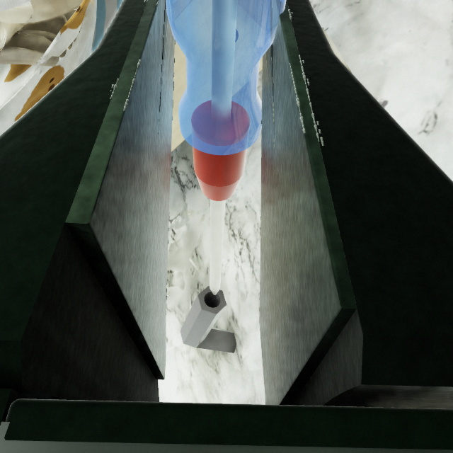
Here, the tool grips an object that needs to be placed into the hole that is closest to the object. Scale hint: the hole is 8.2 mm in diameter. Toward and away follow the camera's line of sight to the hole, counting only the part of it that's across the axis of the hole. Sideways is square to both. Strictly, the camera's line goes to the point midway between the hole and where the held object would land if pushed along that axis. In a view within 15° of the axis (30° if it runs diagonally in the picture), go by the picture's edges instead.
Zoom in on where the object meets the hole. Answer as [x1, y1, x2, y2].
[170, 230, 270, 330]
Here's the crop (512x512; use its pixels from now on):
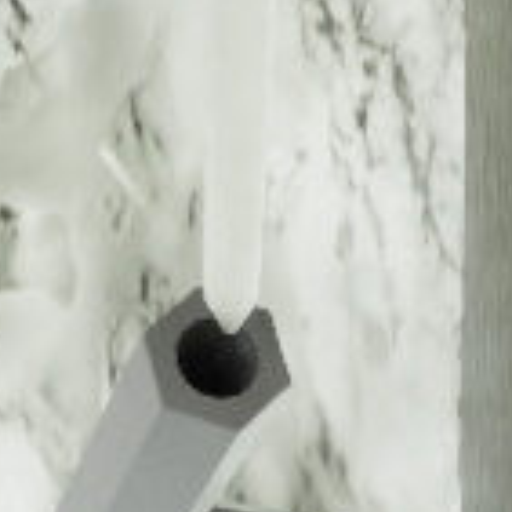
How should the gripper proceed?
Tilt the object's rear end 10° right and 8° away from the camera, pivoting on its leading end. Then push it straight in.
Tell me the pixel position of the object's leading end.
[230, 327]
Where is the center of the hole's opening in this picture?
[217, 357]
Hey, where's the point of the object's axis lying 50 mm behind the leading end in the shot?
[239, 56]
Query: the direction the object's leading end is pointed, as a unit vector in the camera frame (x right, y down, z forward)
[-0.04, 0.52, 0.85]
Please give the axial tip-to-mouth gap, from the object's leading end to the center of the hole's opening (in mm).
7.3 mm
